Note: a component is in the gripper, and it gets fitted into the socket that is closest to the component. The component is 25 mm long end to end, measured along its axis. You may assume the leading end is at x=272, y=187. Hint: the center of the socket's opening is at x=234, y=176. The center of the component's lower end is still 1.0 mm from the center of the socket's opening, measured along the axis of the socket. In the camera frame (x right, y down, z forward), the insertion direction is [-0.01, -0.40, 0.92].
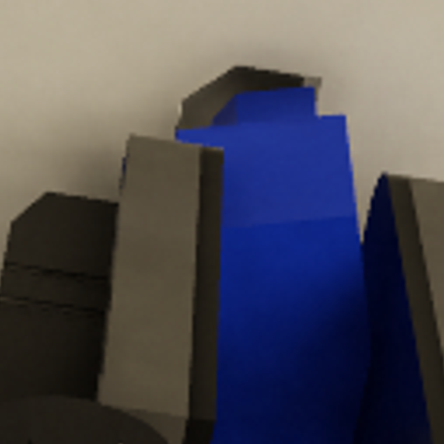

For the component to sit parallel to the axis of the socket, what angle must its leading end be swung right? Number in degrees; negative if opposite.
0.7
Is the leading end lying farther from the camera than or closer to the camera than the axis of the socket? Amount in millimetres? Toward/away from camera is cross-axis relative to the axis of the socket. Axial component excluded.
0.5 mm farther
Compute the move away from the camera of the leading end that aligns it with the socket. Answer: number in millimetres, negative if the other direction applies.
-0.5
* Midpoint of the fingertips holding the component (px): x=279, y=325
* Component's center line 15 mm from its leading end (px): x=277, y=283
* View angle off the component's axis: 27.4°
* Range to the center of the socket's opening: 18.8 cm
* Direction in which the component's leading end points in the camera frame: [-0.02, -0.39, 0.92]
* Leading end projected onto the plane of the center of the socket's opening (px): x=272, y=181
